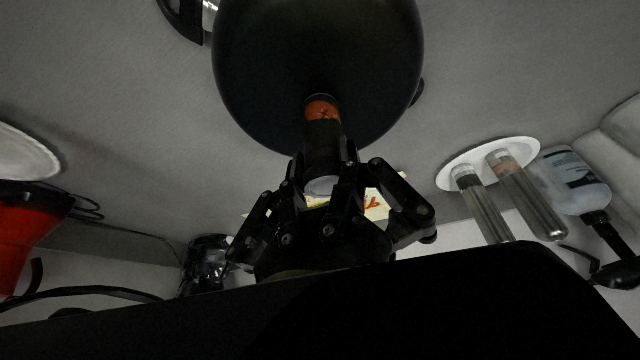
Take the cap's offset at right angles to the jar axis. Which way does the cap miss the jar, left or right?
left
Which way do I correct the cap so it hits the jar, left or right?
right
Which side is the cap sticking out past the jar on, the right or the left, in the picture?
left
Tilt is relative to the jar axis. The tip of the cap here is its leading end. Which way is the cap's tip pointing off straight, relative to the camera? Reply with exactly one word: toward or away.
toward
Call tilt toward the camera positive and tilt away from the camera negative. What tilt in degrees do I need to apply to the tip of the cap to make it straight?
-5°
